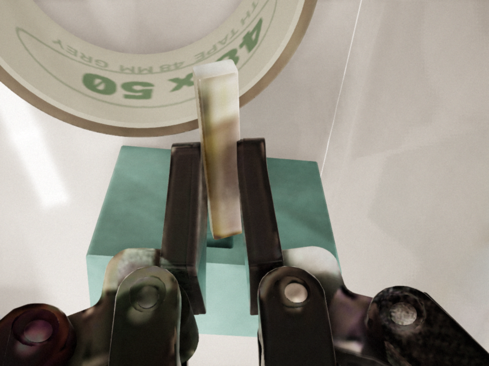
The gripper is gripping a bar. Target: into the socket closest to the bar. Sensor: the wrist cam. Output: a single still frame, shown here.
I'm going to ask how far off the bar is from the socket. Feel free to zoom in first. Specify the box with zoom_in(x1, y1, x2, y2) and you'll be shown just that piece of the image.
zoom_in(140, 120, 320, 300)
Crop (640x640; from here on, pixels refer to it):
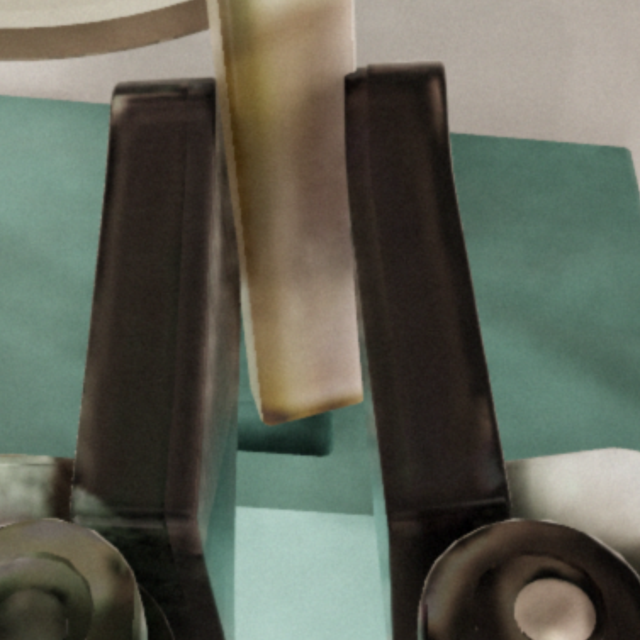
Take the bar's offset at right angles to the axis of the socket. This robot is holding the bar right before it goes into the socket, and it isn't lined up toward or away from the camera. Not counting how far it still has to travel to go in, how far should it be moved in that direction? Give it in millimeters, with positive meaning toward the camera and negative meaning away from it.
-3 mm
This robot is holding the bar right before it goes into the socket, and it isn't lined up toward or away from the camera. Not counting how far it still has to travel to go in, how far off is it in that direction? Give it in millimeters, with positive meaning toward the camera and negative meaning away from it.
+3 mm
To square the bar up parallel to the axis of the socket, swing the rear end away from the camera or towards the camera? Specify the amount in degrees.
Away, 14°
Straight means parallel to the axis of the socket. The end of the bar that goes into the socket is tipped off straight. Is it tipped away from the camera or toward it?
away
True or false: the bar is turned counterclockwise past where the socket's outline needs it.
True
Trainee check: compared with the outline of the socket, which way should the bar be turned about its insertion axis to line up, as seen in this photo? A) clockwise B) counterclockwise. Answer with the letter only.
A
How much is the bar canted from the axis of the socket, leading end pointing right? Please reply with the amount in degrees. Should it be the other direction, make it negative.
6
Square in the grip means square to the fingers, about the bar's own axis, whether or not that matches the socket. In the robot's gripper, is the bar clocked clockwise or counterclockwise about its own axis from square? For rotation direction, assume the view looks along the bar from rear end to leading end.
Counterclockwise
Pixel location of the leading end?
(308, 393)
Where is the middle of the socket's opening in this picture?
(273, 428)
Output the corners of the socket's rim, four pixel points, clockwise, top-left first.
(214, 399), (333, 407), (333, 457), (210, 448)
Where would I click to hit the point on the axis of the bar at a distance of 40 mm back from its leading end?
(283, 49)
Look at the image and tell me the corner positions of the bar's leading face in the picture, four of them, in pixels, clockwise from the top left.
(248, 383), (352, 356), (369, 403), (263, 431)
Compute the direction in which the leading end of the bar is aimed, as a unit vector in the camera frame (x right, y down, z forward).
[0.02, 0.64, 0.77]
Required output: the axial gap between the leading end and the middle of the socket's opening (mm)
7 mm
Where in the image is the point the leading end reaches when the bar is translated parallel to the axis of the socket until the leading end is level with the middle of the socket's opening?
(301, 452)
